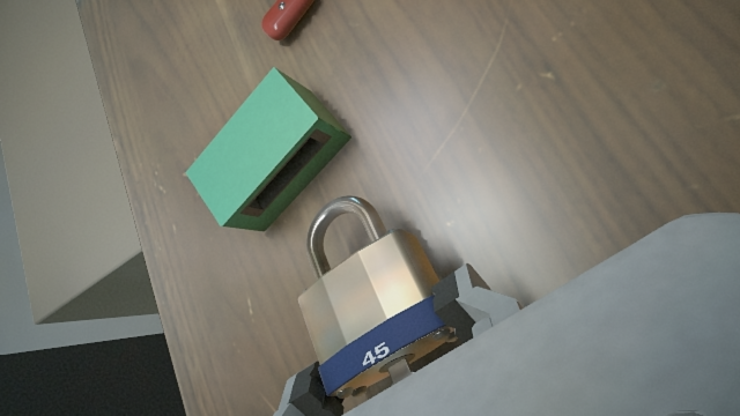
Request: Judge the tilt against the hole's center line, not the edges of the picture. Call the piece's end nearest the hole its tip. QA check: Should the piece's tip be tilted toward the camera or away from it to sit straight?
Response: The tip should be tilted 8° toward the camera.
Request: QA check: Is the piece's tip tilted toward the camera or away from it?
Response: The tip is tilted 8° away from the camera.
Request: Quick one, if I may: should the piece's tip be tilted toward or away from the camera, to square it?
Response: Toward
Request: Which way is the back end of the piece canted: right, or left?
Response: It's canted left.
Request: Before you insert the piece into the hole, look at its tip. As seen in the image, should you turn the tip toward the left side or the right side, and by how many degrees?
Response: The left side, 13 degrees
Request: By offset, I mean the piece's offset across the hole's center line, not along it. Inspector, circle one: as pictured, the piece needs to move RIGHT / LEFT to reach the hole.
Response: Left
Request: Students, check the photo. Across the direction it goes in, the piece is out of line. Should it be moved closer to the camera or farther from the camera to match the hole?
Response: Farther
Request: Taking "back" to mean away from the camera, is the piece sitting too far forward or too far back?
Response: too far forward
